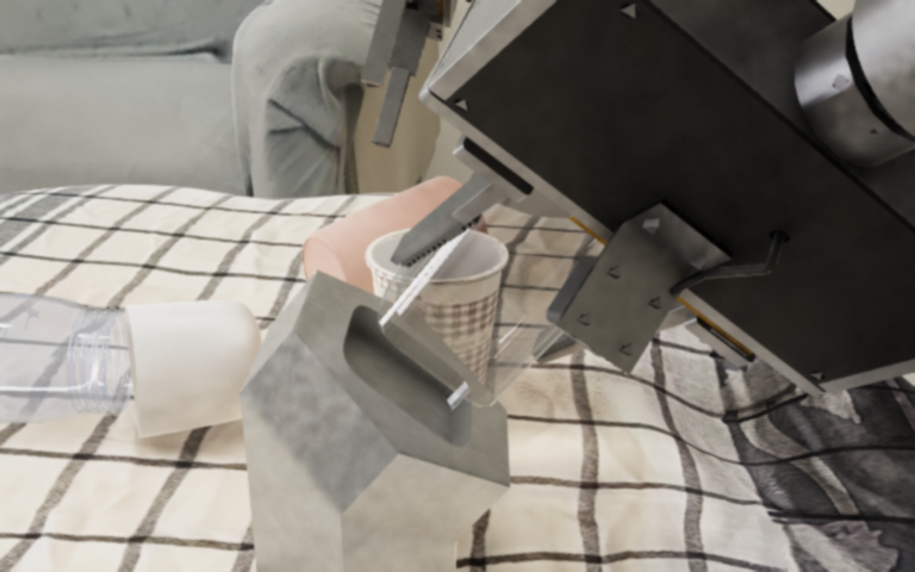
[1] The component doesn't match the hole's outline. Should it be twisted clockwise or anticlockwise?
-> anticlockwise

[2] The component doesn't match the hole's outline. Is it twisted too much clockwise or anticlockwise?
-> clockwise
